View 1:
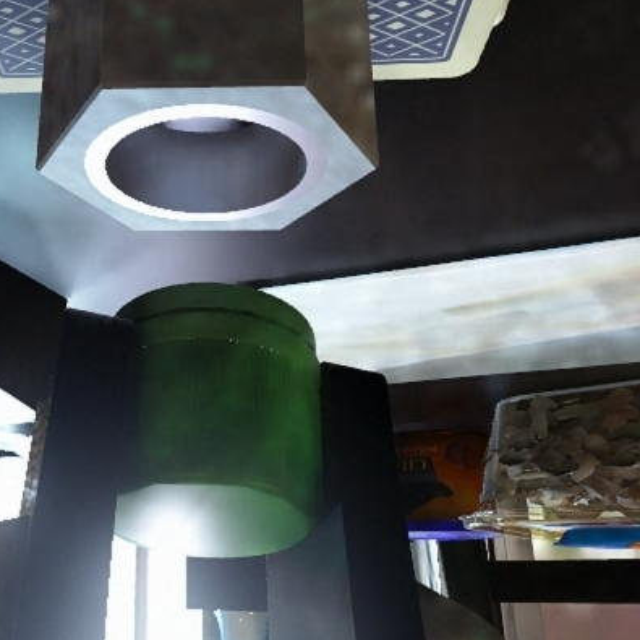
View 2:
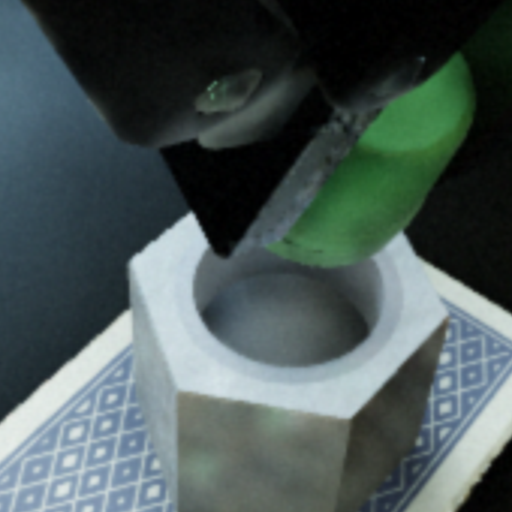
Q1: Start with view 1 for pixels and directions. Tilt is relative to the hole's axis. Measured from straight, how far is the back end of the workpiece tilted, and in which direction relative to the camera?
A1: 15°, toward the camera

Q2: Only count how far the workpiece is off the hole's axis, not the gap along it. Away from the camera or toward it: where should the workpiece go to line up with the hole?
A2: Away from it

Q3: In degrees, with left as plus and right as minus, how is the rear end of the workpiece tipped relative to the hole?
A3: +2°

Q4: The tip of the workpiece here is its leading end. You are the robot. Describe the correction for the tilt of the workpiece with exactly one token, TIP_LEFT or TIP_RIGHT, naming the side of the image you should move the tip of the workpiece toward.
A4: TIP_LEFT

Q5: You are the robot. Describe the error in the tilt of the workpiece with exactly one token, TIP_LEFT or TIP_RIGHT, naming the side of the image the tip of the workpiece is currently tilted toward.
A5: TIP_RIGHT

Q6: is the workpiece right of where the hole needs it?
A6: yes

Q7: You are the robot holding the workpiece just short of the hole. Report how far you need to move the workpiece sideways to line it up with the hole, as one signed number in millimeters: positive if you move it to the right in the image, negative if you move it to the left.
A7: -1 mm

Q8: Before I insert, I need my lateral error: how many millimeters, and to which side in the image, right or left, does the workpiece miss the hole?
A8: 1 mm, right
